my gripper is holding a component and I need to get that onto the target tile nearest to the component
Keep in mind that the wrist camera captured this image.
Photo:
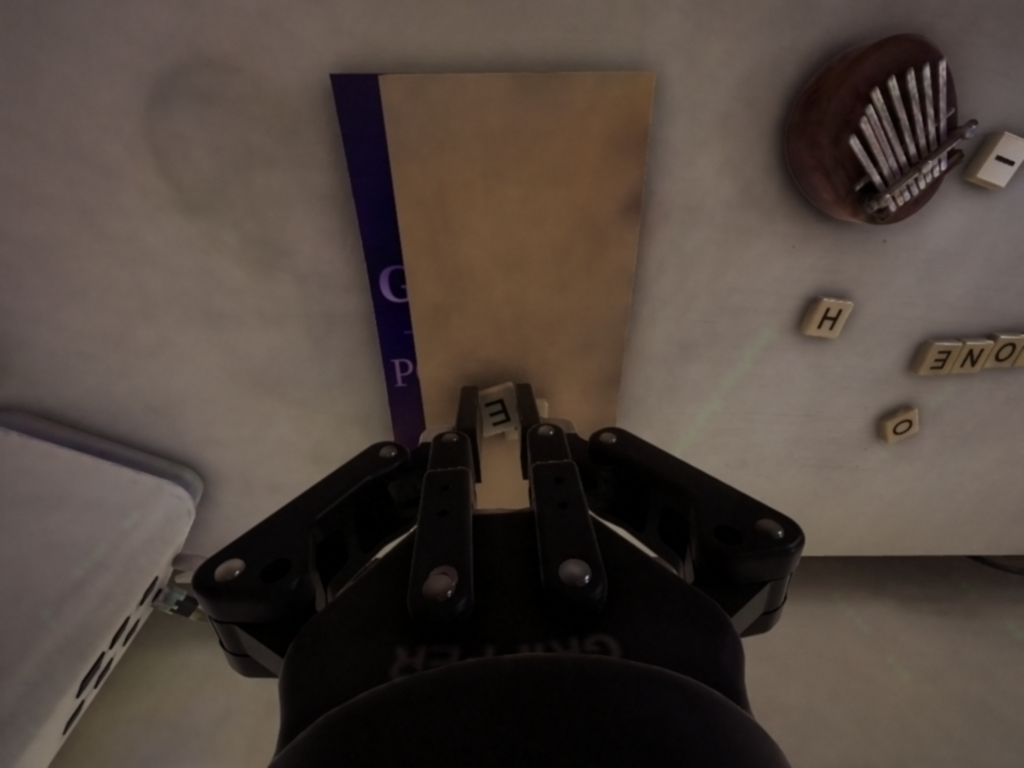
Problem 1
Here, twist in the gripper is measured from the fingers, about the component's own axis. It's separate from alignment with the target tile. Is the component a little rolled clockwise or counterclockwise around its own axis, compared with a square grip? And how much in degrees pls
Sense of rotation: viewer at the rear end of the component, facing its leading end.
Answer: Counterclockwise, 15.7 degrees

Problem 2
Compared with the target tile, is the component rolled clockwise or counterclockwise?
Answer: Counterclockwise

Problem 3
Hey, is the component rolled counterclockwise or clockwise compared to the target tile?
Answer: Counterclockwise

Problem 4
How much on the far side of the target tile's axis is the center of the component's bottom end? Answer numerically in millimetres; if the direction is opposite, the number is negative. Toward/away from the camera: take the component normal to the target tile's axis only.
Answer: -13.5

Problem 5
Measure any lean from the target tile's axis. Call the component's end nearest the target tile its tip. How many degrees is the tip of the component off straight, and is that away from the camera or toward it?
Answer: 5.6°, away from the camera

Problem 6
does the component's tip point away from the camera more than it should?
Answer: yes

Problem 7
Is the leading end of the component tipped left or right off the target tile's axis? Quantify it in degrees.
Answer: Right, 1.3 degrees

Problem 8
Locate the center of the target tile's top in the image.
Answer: (526, 421)

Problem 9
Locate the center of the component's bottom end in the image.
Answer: (497, 407)

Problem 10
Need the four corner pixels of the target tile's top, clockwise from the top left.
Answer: (504, 404), (548, 401), (547, 438), (505, 441)

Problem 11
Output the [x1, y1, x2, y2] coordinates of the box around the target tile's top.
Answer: [504, 401, 548, 441]

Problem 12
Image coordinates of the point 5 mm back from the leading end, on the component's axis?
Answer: (497, 412)

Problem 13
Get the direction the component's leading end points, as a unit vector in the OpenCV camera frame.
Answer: [-0.06, -0.38, 0.92]

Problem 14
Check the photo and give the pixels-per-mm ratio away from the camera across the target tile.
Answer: 1.9

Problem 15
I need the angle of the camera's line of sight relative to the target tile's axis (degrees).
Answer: 33.6 degrees

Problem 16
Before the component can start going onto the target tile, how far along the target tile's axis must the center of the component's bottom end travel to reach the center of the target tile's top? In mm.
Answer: 5.0 mm

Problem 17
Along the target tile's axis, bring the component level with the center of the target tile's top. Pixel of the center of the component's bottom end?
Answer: (496, 401)
